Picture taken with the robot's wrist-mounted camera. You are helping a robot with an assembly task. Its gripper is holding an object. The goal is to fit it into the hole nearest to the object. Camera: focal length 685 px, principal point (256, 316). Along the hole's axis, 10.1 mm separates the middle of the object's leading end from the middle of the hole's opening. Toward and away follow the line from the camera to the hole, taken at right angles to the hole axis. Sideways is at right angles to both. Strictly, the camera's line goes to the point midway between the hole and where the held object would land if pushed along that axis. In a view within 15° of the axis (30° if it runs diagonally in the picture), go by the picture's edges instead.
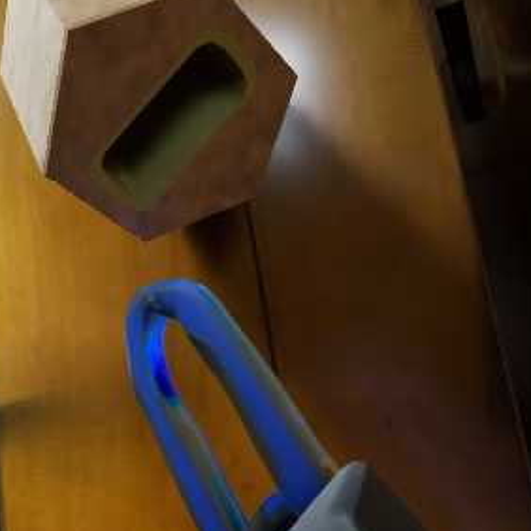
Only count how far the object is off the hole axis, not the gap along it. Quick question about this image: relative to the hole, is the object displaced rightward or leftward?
It's displaced leftward.
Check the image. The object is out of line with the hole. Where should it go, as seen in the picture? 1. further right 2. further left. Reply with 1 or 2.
1
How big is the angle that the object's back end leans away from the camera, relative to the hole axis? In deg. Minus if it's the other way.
+18
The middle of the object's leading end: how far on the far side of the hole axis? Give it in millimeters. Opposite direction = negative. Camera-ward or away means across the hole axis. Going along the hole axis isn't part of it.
+19
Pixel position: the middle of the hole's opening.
(176, 124)
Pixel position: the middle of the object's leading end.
(148, 293)
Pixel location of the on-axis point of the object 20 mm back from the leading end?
(200, 386)
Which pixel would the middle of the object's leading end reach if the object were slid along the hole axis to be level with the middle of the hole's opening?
(131, 261)
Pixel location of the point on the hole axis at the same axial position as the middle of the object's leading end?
(197, 151)
